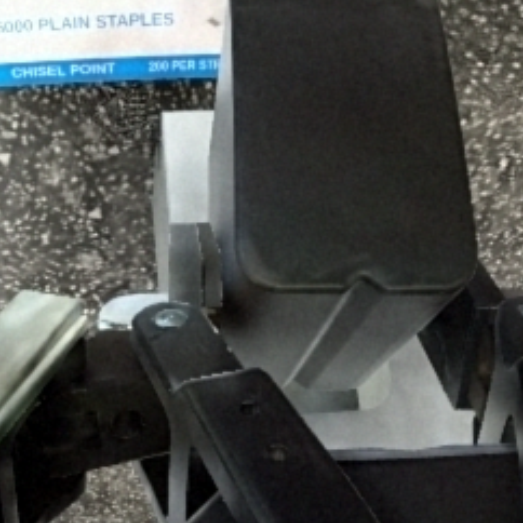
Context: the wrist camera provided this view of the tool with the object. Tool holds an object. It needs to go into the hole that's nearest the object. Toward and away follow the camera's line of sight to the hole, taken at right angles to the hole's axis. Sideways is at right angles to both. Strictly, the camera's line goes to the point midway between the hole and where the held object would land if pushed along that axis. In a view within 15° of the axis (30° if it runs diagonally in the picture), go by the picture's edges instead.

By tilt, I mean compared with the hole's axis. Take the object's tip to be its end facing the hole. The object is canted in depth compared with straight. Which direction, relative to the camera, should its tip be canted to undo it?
Toward the camera
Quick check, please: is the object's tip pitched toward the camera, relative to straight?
No
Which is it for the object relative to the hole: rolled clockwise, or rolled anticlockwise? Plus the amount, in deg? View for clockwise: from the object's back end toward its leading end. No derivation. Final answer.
Clockwise, 4 degrees
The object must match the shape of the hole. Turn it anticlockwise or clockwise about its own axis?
Anticlockwise
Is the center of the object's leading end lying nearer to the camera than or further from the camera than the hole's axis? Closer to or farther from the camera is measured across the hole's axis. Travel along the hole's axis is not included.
Further
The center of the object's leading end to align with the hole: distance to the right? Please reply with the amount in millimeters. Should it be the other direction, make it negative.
+4
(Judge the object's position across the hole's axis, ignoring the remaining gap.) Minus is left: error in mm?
-4 mm
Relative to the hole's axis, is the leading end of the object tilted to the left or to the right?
Left
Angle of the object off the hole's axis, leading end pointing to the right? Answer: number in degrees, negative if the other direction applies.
-3
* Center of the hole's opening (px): (299, 297)
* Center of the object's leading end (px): (289, 270)
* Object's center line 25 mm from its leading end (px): (307, 229)
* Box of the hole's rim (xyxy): [209, 191, 395, 419]
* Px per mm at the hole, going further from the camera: 3.6
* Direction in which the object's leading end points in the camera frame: [0.05, 0.39, 0.92]
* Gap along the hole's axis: 7 mm
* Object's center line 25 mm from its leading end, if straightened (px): (306, 214)
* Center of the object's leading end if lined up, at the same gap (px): (304, 283)
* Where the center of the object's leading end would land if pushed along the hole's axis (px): (285, 284)
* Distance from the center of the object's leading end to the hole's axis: 5 mm
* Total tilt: 8 degrees
